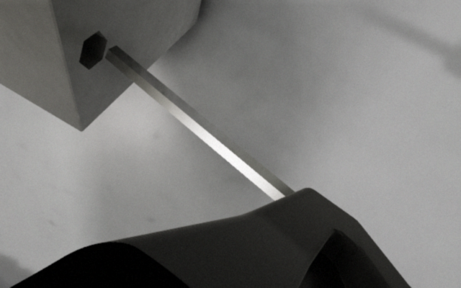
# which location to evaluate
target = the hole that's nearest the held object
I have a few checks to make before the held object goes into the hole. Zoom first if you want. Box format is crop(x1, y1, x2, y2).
crop(50, 0, 250, 200)
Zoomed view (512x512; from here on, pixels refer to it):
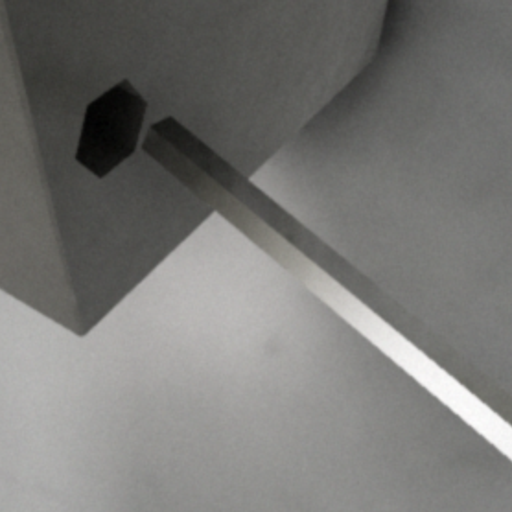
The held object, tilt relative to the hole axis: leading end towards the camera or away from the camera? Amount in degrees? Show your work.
If it were straight, the held object would be seen about 63° from end-on
It's seen about 53° from end-on
Its back end leans 63 - 53 = 10° towards the camera, so its leading end points away from the camera
=> 10° away
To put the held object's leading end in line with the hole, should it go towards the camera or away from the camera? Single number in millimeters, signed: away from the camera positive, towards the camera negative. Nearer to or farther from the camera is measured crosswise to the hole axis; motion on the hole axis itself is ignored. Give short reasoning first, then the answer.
Leading end at [162, 137], hole at [112, 130]
Gap along the axis ≈ 3.6 mm
Pushed straight in, it lands at [132, 120]
Its miss has a component of 12.6 px away from the camera
Scale that way ≈ 5.54 px/mm
Offset = 12.6 / 5.54 = 2.3 mm
=> -2.3
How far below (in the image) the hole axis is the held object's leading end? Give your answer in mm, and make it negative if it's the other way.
-1.9
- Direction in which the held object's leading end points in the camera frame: [-0.76, -0.63, 0.18]
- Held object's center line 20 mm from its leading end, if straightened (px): [329, 235]
